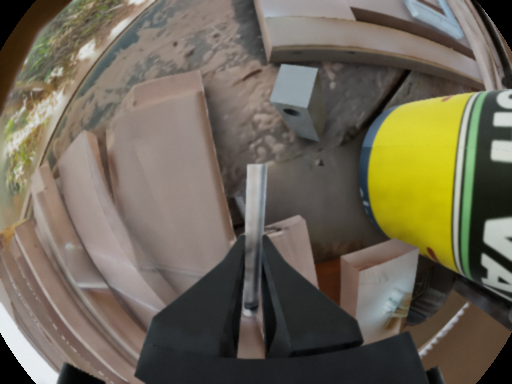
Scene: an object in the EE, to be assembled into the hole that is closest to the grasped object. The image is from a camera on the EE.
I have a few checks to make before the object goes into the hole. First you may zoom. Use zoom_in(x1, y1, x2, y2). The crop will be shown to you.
zoom_in(190, 50, 390, 250)
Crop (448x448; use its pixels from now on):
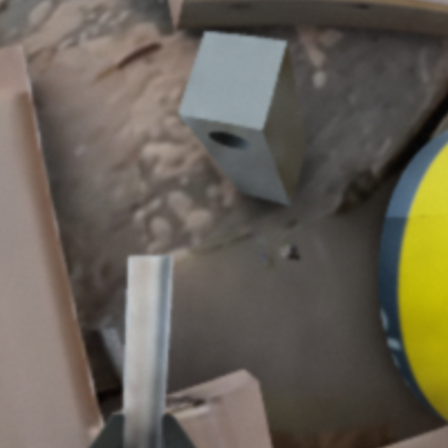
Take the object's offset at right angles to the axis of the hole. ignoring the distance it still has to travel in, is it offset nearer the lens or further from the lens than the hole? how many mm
nearer the lens, 12 mm
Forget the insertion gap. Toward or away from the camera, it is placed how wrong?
Too much toward the camera
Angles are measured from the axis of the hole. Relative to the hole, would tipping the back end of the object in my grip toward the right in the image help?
No
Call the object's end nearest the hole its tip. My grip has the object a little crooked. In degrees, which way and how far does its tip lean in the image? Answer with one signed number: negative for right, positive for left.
15°
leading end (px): (151, 254)
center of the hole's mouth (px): (229, 140)
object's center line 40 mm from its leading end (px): (144, 416)
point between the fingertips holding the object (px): (142, 432)
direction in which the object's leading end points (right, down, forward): [0.04, -0.99, -0.11]
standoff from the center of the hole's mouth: 36 mm
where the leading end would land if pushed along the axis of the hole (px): (194, 114)
